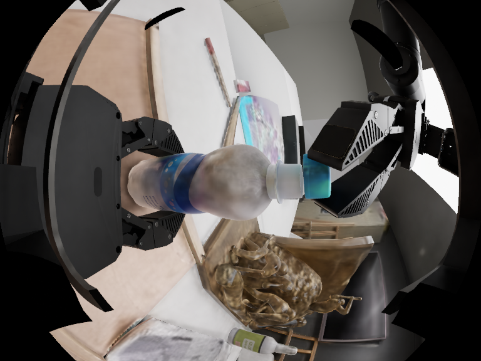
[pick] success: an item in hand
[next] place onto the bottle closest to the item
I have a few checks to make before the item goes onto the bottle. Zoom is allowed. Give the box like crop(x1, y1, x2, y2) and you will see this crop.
crop(270, 120, 370, 220)
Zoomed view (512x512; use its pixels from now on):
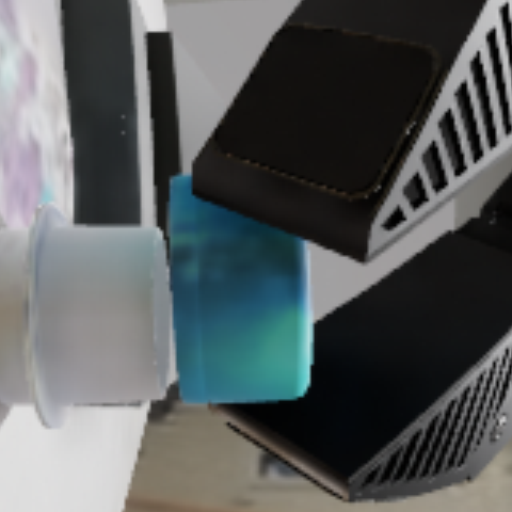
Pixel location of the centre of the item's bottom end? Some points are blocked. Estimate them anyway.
(181, 289)
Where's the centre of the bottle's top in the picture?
(162, 313)
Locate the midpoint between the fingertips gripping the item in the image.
(275, 336)
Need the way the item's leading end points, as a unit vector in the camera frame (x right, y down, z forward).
[-0.89, 0.04, 0.45]
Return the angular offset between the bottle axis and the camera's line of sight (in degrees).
84.1°
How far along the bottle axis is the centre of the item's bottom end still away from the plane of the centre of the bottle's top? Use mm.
3.3 mm
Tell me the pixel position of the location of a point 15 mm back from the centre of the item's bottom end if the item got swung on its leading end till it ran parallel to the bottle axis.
(289, 287)
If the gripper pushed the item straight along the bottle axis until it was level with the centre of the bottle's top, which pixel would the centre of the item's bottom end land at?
(157, 290)
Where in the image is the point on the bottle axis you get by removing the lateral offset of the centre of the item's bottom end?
(185, 312)
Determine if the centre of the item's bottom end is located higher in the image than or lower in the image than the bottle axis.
higher
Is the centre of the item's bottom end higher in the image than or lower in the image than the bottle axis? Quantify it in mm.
higher, 3.2 mm
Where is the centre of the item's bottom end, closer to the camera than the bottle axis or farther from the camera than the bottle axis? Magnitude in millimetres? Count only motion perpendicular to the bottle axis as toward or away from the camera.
Can't tell exactly from this view: probably between 14.0 mm closer and 5.0 mm farther. I'd look again from closer, or from another side.
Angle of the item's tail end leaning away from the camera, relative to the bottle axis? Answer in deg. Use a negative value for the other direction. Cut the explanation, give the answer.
0.0
